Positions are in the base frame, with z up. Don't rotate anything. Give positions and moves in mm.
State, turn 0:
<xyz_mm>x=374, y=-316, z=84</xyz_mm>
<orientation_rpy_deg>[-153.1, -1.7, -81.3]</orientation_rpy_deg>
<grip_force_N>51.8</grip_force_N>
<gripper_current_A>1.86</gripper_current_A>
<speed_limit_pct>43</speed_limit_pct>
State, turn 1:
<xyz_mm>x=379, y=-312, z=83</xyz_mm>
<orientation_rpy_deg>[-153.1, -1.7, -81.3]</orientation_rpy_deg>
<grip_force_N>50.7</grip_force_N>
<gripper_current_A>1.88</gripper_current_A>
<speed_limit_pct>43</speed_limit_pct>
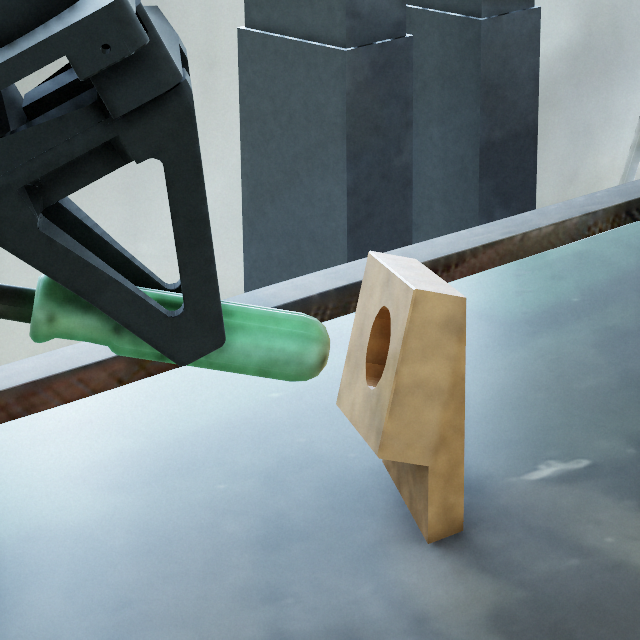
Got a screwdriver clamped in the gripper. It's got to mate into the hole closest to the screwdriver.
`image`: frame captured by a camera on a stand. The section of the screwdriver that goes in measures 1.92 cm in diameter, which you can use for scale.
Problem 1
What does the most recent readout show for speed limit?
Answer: 43%

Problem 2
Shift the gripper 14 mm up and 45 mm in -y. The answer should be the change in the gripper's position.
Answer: x=0, y=-45, z=14

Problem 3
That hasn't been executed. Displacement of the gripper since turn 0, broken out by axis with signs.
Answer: x=5, y=4, z=-1
